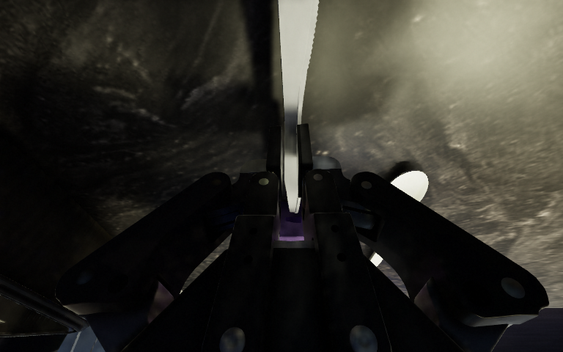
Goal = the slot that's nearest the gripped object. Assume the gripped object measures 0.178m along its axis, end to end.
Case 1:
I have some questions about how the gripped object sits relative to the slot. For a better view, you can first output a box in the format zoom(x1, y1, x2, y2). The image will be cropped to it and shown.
zoom(240, 160, 340, 260)
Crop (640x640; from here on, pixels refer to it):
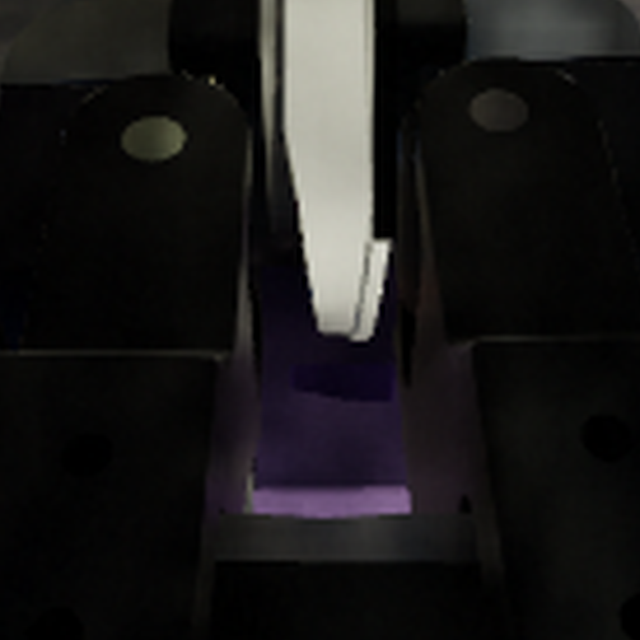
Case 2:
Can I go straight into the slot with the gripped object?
Not yet. Swing the gripped object's rear end 3° away from the camera, pivoting on its leading end. Then push it straight in.
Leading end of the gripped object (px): (344, 330)
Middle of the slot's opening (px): (341, 381)
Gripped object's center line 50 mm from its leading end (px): (346, 16)
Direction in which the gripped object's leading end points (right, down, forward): [0.03, 0.73, 0.68]
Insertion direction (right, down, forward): [0.05, 0.77, 0.64]
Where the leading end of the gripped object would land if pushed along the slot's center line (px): (345, 379)
